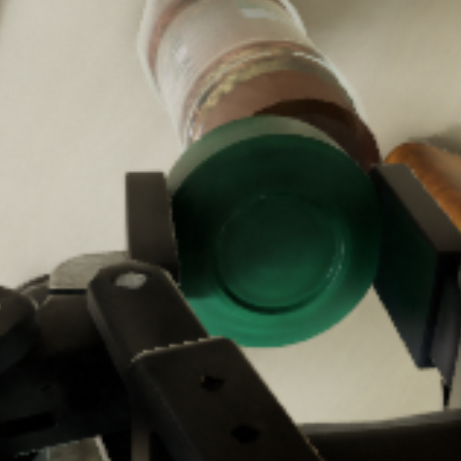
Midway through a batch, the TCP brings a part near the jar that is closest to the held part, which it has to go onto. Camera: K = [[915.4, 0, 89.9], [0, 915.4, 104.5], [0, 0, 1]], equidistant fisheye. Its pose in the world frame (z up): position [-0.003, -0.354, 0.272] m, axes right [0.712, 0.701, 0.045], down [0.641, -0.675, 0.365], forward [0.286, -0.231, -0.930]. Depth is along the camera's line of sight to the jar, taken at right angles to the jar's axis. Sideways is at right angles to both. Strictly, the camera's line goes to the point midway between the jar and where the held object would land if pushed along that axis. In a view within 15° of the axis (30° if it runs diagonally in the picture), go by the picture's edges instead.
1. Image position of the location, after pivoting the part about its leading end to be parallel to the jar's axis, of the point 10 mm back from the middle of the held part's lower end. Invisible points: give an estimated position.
(272, 241)
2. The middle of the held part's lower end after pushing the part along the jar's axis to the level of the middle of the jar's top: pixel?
(256, 206)
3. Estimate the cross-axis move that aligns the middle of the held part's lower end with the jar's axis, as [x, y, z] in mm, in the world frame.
[2.5, 8.9, 0.0]
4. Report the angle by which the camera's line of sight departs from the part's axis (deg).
23
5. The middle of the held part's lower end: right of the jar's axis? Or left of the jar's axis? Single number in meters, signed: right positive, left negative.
-0.0092
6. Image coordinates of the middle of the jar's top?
(297, 183)
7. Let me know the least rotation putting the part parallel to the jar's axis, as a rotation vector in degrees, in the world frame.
[3, 8, 0]
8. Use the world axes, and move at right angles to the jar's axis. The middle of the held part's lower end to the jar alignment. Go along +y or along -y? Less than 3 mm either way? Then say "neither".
+y
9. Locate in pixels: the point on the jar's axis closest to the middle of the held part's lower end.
(302, 193)
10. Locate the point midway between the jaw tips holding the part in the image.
(263, 213)
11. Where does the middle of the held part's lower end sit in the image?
(260, 215)
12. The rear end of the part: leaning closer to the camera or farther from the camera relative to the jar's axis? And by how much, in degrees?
8 degrees closer
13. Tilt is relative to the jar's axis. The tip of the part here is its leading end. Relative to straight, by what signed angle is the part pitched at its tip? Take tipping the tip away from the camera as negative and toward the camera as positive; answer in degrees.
-8°
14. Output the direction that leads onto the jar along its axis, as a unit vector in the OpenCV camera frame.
[-0.04, -0.37, 0.93]
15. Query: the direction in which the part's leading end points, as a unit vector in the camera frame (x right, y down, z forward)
[0.01, -0.24, 0.97]
